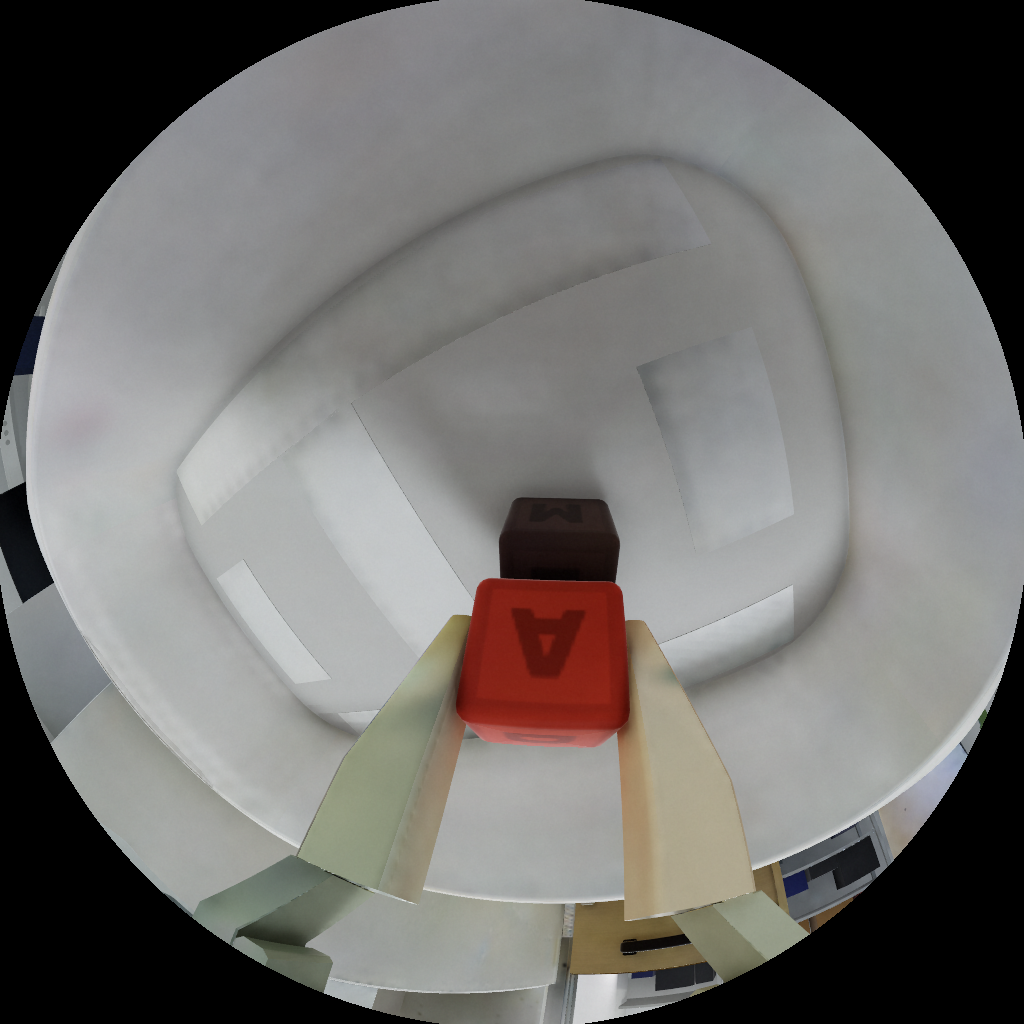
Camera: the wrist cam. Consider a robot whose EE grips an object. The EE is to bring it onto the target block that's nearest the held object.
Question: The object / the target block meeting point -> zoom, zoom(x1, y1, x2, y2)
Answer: zoom(360, 470, 680, 790)
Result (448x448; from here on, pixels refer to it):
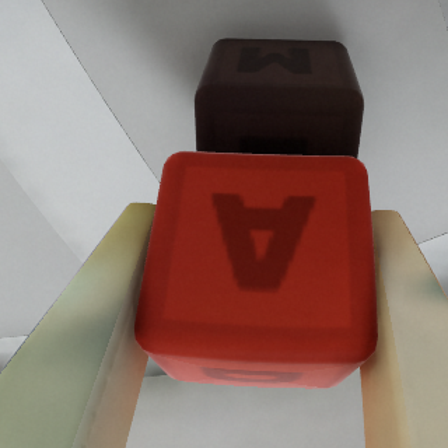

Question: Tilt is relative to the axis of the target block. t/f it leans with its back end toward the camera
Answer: false

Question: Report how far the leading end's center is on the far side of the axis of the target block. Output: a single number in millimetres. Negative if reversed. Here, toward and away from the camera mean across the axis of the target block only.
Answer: +1

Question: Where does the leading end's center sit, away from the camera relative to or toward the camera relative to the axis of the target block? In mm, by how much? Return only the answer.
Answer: away, 1 mm

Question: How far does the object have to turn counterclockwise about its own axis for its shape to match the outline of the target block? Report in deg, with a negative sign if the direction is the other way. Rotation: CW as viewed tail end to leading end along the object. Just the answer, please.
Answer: 0

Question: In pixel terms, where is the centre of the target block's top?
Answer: (276, 168)

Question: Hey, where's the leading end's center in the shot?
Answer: (264, 196)

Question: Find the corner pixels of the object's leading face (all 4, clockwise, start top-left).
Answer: (167, 144), (365, 150), (338, 234), (188, 228)

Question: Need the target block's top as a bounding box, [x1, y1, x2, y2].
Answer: [195, 95, 363, 229]

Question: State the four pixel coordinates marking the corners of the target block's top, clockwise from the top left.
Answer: (195, 95), (363, 100), (345, 229), (201, 224)

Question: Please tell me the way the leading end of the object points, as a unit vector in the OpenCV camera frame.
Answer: [0.10, -0.71, 0.70]

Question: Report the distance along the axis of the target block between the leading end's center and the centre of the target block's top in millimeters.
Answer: 9 mm

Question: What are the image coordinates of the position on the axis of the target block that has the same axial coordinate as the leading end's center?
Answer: (275, 195)

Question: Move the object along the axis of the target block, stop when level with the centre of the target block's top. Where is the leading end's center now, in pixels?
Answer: (266, 170)

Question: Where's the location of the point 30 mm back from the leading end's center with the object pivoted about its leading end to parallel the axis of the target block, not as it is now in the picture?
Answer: (255, 319)

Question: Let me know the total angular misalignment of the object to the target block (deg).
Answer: 24°
